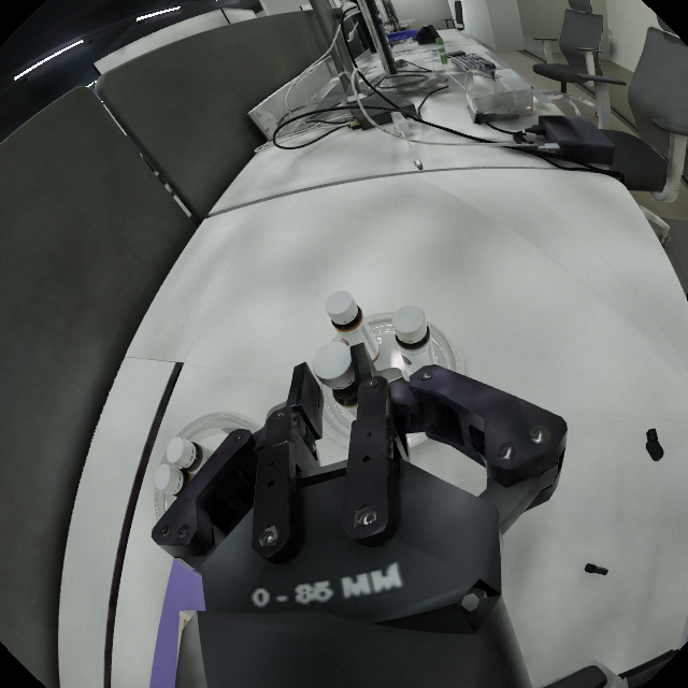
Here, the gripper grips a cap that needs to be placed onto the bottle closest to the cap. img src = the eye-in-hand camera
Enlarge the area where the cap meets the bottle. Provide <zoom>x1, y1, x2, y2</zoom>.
<zoom>300, 340, 410, 450</zoom>
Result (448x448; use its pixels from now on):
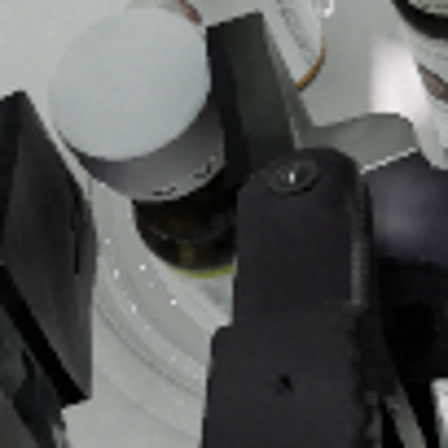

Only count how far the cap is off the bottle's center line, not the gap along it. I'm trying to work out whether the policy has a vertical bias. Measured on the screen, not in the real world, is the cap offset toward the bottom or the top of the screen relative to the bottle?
Bottom

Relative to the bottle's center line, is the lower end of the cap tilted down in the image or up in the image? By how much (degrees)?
0 deg
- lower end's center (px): (162, 129)
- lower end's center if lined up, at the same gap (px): (114, 89)
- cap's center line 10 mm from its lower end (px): (137, 93)

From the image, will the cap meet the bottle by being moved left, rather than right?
Yes

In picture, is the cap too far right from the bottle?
Yes
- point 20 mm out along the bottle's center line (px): (137, 117)
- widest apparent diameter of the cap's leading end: 159 px
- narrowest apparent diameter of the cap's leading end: 133 px
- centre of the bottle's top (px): (184, 174)
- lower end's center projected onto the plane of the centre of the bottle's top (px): (227, 212)
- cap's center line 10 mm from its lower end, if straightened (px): (135, 94)
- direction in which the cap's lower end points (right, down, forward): [0.29, 0.51, 0.81]
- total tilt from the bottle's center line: 2 deg
